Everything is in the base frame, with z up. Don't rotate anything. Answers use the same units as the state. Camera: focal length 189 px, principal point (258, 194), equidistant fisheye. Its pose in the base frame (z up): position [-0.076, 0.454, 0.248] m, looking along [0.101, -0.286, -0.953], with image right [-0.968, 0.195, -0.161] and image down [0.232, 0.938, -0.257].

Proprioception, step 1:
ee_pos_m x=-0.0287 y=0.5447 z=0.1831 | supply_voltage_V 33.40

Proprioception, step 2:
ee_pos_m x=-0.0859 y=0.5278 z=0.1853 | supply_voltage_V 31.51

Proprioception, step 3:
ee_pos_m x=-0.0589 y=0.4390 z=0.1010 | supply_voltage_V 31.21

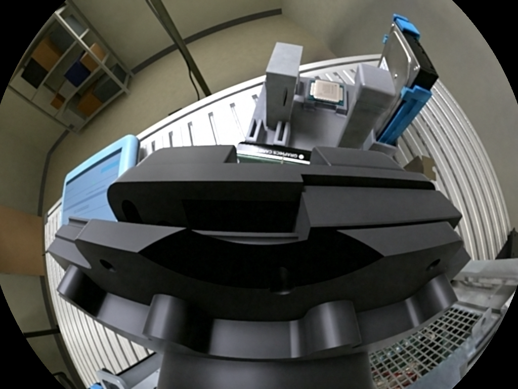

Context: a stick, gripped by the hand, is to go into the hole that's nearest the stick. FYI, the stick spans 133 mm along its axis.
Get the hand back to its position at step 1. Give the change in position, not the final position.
x=0.0302 y=0.1057 z=0.0821
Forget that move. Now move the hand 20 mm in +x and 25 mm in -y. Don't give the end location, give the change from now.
x=0.0200 y=-0.0250 z=0.0000
